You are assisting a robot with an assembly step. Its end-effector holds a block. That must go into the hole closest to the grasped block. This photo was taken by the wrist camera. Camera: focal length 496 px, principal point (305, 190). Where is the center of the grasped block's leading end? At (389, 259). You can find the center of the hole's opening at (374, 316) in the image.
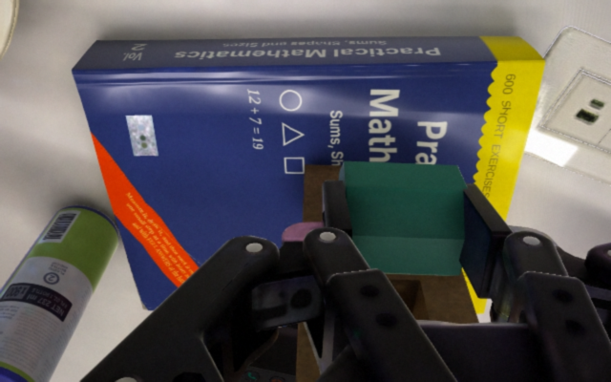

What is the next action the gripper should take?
Move the block 1.8 mm to the left and 9.3 mm nearer to the camera. Then slide it straight in.
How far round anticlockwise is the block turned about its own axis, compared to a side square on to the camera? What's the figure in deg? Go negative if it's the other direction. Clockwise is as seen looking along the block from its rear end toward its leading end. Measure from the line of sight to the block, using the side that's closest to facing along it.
14
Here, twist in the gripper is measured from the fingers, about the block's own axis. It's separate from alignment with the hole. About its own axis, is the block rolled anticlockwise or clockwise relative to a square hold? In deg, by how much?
0 degrees
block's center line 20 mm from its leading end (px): (396, 217)
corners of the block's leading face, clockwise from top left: (335, 241), (436, 244), (447, 278), (337, 274)
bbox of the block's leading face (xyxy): [335, 241, 447, 278]
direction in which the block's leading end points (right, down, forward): [-0.04, 0.82, 0.57]
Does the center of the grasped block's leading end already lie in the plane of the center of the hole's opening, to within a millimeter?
no
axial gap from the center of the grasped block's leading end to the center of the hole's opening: 22.2 mm
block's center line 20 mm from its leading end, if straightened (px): (396, 217)
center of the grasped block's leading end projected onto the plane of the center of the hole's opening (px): (382, 299)
